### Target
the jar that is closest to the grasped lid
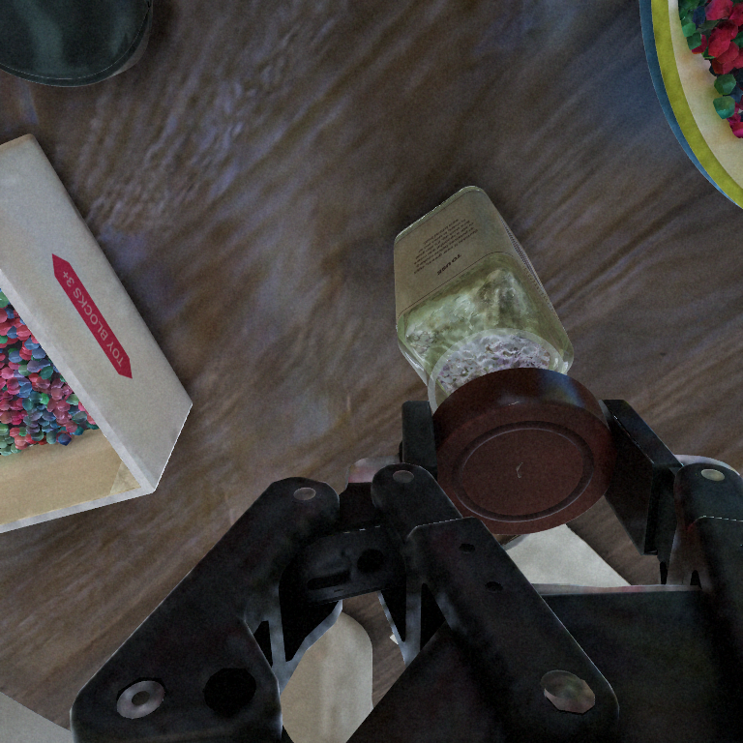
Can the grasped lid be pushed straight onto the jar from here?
Not yet. Swing the grasped lid's rear end 4° toward the camera, pivoting on its leading end. Shift the grasped lid 2 mm toward the camera. Then guide it straight on.
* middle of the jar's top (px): [497, 389]
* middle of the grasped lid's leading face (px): [513, 439]
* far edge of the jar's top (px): [511, 441]
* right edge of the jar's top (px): [567, 370]
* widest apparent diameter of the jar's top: 140 px
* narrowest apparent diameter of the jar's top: 112 px
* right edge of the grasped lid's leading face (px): [605, 418]
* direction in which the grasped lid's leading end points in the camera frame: [0.01, -0.60, 0.80]
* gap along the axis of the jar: 20 mm
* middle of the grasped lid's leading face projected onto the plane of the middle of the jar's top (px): [500, 393]
